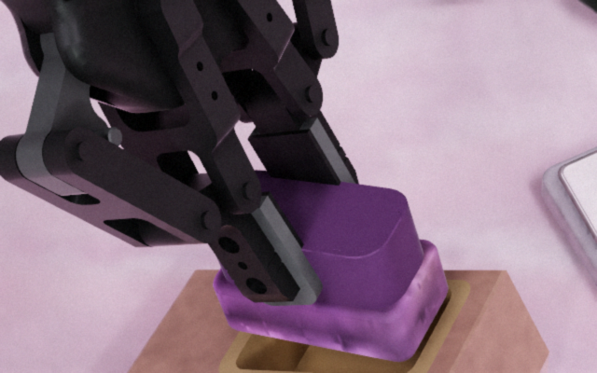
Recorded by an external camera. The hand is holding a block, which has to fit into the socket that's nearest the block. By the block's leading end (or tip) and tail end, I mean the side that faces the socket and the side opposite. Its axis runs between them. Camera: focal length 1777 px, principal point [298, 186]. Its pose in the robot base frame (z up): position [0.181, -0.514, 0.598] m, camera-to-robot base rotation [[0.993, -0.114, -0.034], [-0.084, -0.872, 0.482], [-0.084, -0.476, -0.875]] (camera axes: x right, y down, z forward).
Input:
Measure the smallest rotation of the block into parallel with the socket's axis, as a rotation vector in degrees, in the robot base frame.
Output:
[-6, -10, 3]

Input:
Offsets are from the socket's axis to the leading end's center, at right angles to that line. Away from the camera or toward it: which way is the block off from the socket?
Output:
toward

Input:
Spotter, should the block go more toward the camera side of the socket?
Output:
No

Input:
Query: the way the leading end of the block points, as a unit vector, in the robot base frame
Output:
[0.16, -0.35, -0.92]

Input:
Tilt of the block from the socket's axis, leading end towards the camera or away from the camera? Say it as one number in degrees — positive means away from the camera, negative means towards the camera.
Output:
9

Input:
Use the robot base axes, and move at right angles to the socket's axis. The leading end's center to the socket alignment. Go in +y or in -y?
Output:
+y

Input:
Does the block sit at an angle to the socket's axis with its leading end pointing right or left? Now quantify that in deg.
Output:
8 deg left

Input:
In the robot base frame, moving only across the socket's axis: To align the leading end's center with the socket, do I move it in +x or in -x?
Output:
-x

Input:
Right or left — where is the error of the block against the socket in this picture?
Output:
Right

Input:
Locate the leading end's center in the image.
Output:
[337, 308]

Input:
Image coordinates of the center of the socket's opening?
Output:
[341, 328]

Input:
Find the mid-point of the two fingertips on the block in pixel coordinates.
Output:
[306, 241]

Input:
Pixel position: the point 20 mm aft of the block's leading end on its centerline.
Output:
[320, 262]

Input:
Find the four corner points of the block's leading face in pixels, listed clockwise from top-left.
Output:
[272, 256], [453, 286], [409, 366], [224, 330]

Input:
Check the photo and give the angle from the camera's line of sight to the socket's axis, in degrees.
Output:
54

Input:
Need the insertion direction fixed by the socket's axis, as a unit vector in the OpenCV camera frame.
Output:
[0.43, 0.73, 0.52]

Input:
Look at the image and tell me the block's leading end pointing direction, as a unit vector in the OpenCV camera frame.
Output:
[0.26, 0.73, 0.64]

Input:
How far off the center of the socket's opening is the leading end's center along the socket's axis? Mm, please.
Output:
8.8 mm

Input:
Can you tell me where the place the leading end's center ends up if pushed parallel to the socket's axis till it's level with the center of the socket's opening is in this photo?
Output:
[350, 329]
